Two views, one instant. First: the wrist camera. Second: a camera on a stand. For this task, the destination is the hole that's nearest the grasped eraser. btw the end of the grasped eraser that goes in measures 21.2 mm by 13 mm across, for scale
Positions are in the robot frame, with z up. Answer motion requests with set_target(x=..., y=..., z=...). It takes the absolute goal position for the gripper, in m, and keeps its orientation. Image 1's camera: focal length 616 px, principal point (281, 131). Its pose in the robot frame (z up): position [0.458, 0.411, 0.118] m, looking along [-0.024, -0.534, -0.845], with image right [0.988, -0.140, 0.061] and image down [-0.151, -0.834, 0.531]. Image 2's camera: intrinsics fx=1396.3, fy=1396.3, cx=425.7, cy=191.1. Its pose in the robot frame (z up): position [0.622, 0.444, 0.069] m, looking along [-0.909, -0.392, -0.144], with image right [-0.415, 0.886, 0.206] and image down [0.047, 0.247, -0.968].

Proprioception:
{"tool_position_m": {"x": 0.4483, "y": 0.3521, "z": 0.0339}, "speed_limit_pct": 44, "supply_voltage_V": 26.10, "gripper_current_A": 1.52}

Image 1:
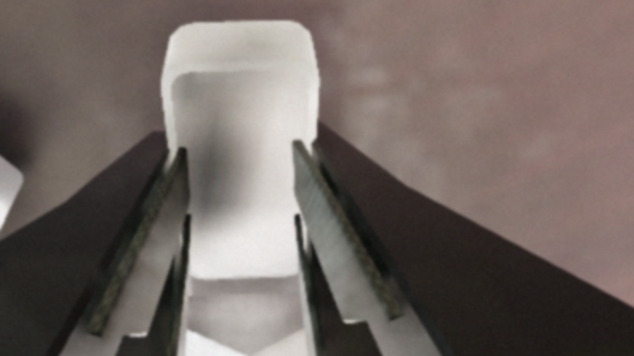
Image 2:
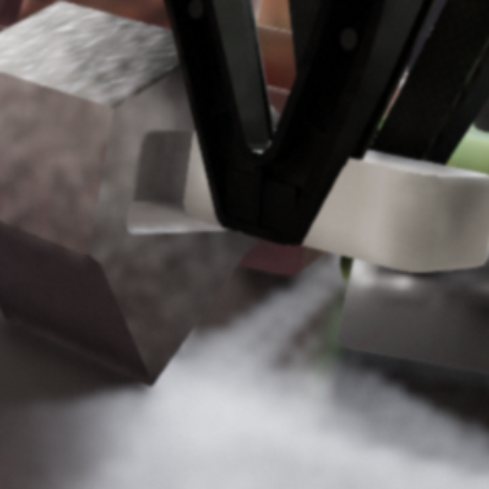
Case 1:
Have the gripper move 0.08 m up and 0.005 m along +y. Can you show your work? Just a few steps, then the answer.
Now at {"x": 0.4483, "y": 0.3521, "z": 0.0339}
Move by {"x": 0.0000, "y": 0.0050, "z": 0.0800}
x: 0.4483 + 0.0000 = 0.4483
y: 0.3521 + 0.0050 = 0.3571
z: 0.0339 + 0.0800 = 0.1139
Answer: set_target(x=0.4483, y=0.3571, z=0.1139)
